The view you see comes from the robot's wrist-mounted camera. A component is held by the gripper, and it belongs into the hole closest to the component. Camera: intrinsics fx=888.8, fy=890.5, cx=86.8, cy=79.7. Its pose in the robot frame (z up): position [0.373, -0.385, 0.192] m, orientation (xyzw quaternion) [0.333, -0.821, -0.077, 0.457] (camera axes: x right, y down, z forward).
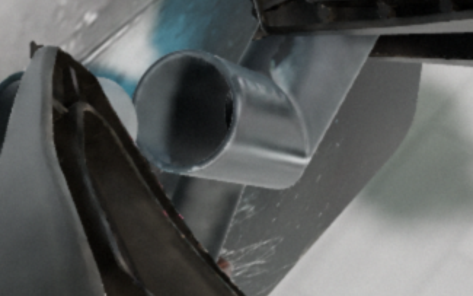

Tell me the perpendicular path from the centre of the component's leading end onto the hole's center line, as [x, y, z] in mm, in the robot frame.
[2.6, -6.7, -2.2]
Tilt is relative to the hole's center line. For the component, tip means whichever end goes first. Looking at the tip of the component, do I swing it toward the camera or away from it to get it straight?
Toward
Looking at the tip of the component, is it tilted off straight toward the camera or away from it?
Away
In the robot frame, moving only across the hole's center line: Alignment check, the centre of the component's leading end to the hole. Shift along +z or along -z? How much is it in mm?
-z, 2 mm
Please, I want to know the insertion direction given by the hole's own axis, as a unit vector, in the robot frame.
[-0.93, -0.37, 0.01]
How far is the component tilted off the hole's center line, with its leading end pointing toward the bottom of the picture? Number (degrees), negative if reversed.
-6
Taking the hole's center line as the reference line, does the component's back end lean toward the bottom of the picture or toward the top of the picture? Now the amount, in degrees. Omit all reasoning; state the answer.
down, 6 degrees
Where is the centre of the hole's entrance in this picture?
[182, 110]
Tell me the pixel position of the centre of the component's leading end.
[95, 126]
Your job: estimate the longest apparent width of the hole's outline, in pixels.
110 px
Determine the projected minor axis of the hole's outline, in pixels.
95 px
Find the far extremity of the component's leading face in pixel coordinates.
[54, 116]
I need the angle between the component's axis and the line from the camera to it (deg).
30 degrees
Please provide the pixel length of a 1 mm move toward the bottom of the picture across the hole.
4.5
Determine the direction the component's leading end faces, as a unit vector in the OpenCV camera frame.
[0.50, 0.04, 0.86]
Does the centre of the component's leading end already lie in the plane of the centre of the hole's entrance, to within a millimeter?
no
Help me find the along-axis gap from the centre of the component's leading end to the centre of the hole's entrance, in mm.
31 mm
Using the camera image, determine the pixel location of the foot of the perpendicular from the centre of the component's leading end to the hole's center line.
[103, 88]
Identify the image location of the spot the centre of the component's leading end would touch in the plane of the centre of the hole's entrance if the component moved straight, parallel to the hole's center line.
[175, 144]
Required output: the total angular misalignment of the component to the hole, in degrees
9 degrees
